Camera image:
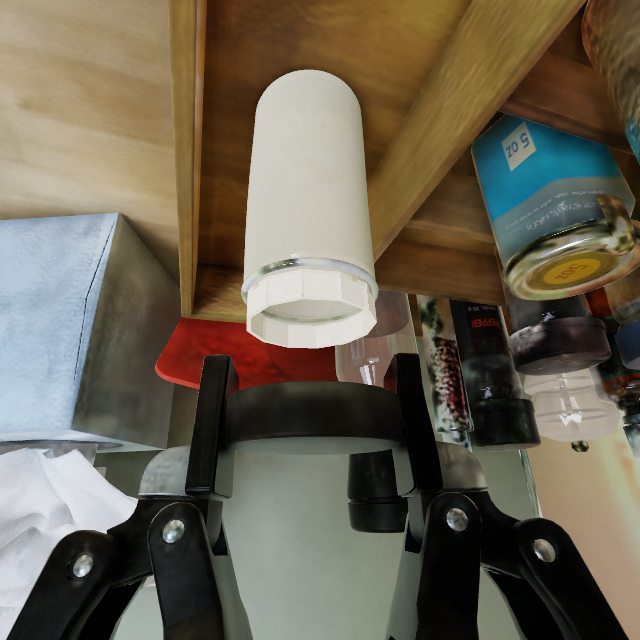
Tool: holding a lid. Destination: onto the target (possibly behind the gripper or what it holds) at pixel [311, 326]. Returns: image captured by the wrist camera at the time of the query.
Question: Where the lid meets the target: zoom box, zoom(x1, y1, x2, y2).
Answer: zoom(160, 200, 410, 450)
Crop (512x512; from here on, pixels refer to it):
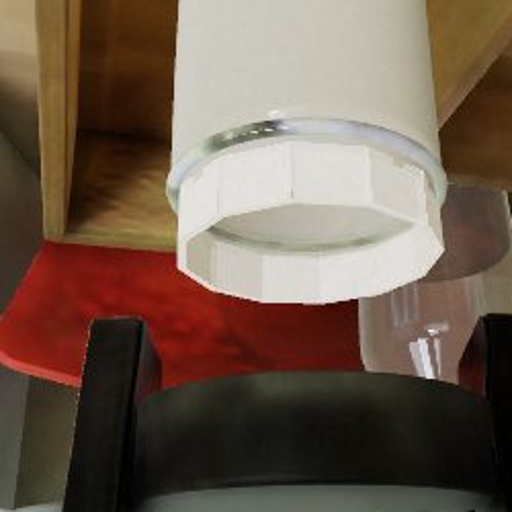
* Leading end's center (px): x=314, y=412
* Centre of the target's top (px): x=309, y=260
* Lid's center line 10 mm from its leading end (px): x=316, y=483
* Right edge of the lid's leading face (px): x=488, y=408
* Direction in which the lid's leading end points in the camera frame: [-0.02, -0.91, 0.41]
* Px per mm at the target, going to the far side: 2.3
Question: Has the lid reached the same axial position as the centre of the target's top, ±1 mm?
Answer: No
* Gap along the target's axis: 27.0 mm
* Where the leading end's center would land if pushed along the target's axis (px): x=309, y=244
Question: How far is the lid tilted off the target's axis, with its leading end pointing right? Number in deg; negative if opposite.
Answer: 1
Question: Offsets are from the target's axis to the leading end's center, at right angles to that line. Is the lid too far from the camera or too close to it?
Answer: Too close to the camera, by 6.4 mm.
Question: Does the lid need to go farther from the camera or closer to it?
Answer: Farther from the camera, by 6.4 mm.
